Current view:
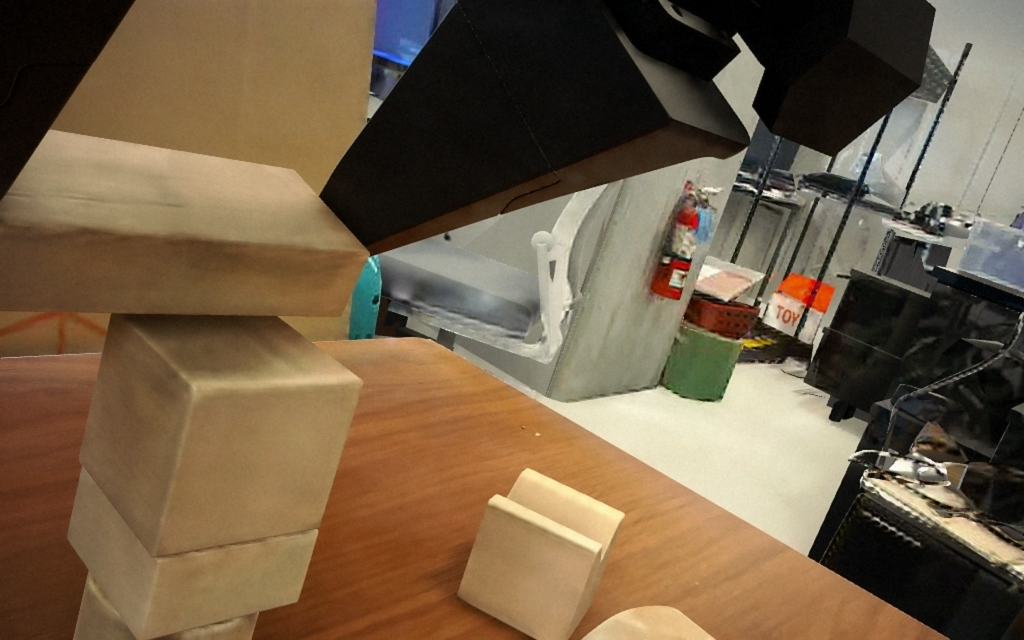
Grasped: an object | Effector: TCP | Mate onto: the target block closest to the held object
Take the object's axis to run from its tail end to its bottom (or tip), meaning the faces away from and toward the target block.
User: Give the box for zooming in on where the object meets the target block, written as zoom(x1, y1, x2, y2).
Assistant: zoom(0, 60, 580, 640)
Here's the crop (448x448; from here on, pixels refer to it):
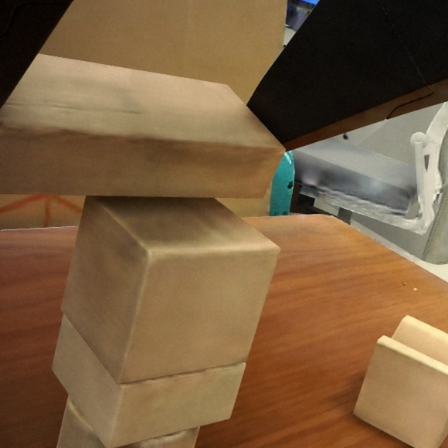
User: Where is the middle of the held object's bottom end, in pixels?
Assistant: (117, 157)
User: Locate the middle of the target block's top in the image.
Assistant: (185, 219)
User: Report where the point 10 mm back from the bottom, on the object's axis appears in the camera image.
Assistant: (132, 117)
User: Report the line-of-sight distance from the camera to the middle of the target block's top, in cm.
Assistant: 15.0 cm
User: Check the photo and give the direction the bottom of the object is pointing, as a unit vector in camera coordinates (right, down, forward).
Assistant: [-0.46, 0.80, 0.39]
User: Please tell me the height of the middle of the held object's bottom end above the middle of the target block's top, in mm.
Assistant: 6
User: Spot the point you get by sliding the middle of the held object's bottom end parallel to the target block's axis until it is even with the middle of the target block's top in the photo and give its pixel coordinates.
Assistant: (112, 182)
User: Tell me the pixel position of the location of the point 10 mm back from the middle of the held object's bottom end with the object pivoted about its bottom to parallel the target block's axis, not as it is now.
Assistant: (127, 112)
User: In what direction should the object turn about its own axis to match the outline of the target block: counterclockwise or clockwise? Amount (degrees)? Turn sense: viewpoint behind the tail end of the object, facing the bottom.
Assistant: 0.1° clockwise
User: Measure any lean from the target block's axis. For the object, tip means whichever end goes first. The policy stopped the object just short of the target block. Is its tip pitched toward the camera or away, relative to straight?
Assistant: Its tip is pitched away from the camera.
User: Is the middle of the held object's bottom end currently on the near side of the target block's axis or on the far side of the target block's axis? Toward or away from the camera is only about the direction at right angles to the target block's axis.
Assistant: far side
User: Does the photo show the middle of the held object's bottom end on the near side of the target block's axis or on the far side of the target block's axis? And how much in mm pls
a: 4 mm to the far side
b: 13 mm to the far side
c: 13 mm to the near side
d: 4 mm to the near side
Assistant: b
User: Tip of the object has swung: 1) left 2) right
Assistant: 1
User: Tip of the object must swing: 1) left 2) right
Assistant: 2
